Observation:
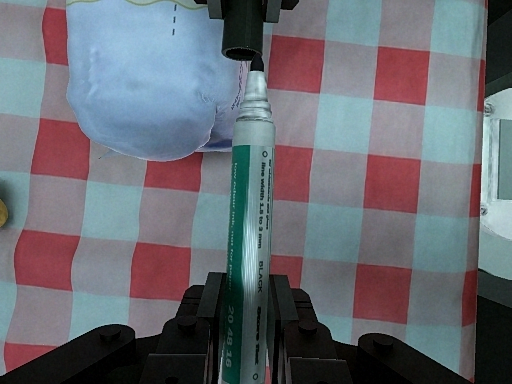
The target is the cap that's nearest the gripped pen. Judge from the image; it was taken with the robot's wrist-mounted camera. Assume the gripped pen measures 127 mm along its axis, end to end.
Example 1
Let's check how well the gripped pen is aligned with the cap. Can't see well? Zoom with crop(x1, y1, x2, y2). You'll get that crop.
crop(180, 10, 320, 150)
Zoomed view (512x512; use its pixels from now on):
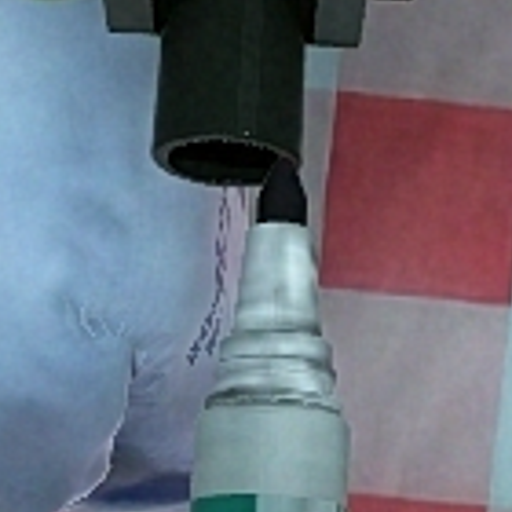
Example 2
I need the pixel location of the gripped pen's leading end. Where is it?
(284, 159)
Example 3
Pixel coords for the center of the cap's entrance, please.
(226, 162)
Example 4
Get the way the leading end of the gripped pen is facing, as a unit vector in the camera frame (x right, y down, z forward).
[0.04, -1.00, 0.04]
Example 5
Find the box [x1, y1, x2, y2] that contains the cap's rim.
[167, 141, 285, 182]
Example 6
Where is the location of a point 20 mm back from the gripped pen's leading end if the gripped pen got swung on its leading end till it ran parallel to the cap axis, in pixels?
(273, 355)
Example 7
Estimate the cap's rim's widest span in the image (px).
119
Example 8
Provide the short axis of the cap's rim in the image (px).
41
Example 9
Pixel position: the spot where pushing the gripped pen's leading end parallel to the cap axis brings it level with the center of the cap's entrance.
(285, 135)
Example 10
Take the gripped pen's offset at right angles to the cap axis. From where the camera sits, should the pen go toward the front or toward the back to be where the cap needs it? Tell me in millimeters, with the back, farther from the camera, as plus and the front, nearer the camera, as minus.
+9.1 mm
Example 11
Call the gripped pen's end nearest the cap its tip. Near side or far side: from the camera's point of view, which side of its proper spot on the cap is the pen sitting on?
Near side
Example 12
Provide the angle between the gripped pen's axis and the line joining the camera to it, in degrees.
70
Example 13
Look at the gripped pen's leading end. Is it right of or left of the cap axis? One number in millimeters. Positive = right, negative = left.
6.0
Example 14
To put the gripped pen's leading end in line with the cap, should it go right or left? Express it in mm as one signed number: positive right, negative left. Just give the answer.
-6.0
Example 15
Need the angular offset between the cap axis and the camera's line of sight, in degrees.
71
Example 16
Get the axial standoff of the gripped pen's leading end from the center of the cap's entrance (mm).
2.5
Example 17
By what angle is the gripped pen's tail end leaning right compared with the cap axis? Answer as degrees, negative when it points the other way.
1
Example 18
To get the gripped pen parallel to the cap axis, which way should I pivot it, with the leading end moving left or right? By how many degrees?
1° right
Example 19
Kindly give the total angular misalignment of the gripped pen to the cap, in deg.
1
